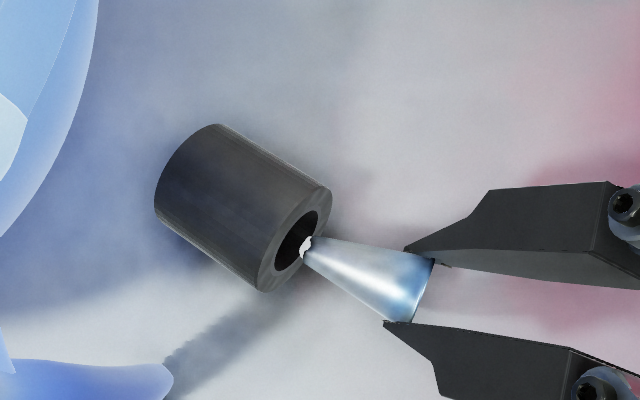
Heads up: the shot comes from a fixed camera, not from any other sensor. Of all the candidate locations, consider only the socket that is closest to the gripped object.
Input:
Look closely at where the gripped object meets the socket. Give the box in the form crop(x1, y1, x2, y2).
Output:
crop(250, 140, 500, 390)
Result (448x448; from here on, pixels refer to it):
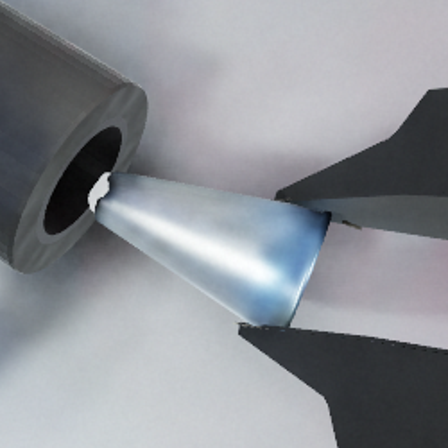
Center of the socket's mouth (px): (83, 181)
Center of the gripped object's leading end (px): (92, 189)
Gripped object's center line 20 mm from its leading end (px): (230, 246)
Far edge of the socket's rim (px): (99, 191)
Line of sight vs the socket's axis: 71 deg
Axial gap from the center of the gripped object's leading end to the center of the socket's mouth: 1.7 mm
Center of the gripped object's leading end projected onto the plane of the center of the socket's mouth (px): (82, 183)
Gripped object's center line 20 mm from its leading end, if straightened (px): (215, 271)
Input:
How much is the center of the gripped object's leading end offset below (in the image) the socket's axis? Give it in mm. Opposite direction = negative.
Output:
+0.3
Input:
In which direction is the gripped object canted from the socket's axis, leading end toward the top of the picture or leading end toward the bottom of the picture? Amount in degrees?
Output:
11 deg down
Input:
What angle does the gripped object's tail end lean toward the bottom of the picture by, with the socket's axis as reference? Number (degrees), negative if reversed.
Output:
-11
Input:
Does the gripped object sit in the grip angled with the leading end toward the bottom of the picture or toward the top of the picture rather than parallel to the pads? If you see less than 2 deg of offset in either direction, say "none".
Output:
Up
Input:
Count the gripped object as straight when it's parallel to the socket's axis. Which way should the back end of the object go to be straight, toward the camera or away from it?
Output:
Toward the camera, by 8°.
